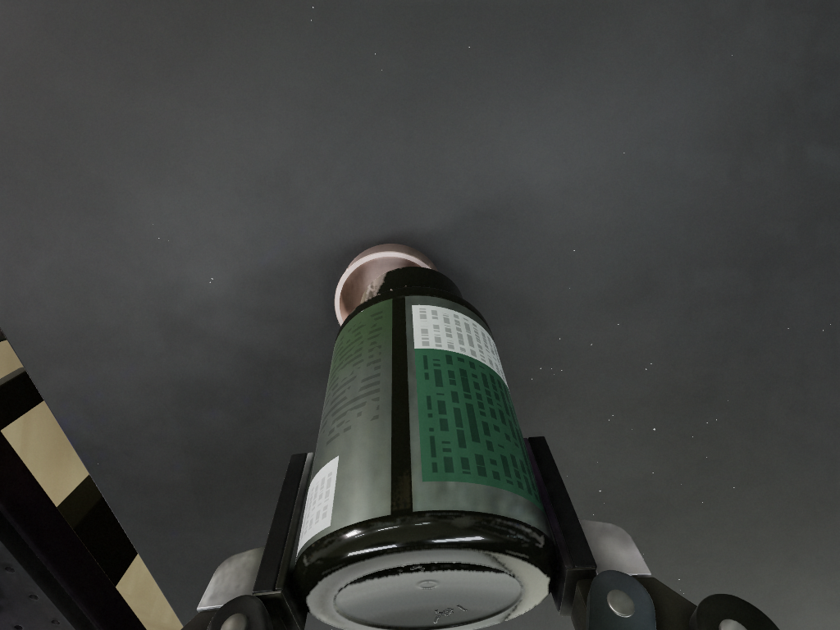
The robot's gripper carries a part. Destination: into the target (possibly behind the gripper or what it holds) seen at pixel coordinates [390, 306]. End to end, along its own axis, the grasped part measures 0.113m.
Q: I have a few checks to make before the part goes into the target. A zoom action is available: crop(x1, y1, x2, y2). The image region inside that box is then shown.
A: crop(170, 120, 680, 630)
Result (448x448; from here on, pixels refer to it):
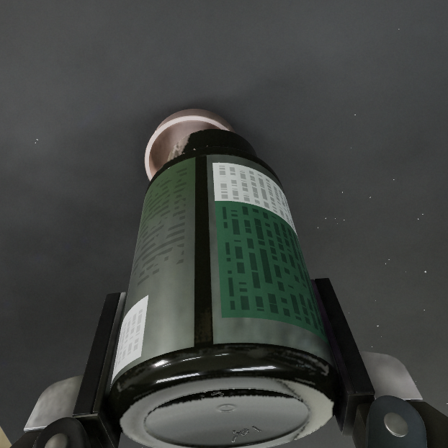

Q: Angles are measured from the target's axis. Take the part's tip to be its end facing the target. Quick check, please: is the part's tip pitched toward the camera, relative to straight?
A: Yes

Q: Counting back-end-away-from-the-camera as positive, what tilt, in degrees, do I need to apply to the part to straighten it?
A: -14 degrees

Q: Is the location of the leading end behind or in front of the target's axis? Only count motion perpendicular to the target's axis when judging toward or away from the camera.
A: In front
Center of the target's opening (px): [194, 164]
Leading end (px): [212, 167]
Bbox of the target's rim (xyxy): [148, 120, 238, 203]
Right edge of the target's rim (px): [239, 166]
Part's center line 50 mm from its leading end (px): [217, 241]
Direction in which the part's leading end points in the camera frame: [-0.05, -0.61, 0.79]
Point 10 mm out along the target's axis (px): [193, 171]
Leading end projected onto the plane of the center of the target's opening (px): [212, 163]
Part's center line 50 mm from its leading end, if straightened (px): [212, 216]
